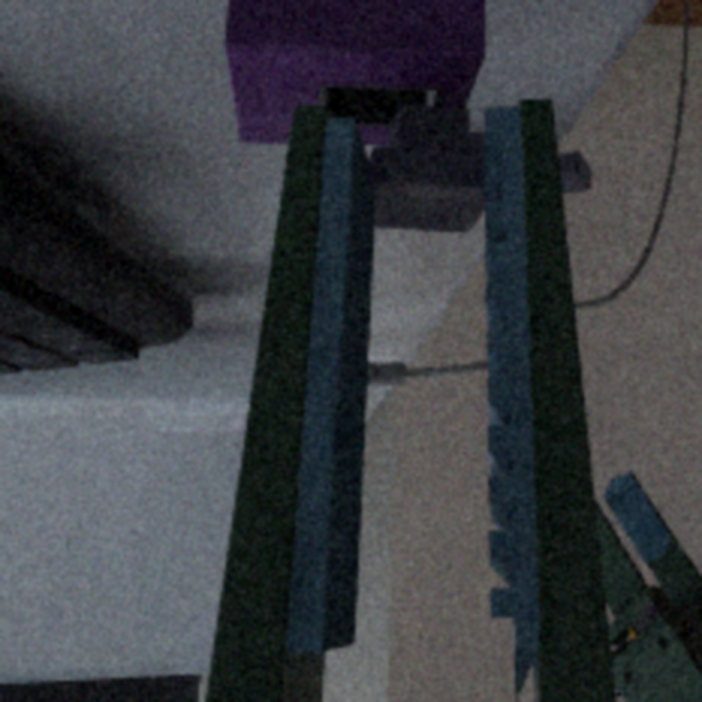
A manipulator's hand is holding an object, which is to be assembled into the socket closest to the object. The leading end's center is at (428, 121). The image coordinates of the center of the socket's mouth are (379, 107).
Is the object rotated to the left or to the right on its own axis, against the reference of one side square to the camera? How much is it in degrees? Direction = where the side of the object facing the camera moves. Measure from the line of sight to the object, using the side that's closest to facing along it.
right, 11°
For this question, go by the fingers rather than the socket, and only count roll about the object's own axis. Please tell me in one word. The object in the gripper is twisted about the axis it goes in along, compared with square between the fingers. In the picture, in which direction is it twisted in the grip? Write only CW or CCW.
CW
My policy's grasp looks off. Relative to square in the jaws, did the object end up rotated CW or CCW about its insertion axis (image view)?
CW
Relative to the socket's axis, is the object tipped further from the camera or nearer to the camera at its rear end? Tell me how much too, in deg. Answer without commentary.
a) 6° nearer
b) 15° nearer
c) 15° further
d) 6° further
a
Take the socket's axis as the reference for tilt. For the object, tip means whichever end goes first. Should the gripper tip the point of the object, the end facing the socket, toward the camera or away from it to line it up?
Toward the camera
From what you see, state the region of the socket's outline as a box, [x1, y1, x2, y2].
[325, 87, 437, 125]
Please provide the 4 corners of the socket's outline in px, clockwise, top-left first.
(327, 87), (437, 90), (426, 125), (325, 123)
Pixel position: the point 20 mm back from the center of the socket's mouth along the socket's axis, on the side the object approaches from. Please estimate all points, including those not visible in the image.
(373, 271)
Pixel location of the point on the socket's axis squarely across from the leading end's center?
(378, 121)
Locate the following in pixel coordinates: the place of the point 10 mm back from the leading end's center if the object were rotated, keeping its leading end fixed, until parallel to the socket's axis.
(427, 200)
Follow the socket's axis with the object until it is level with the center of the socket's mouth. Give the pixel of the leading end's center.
(428, 107)
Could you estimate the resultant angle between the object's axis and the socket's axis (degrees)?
6°
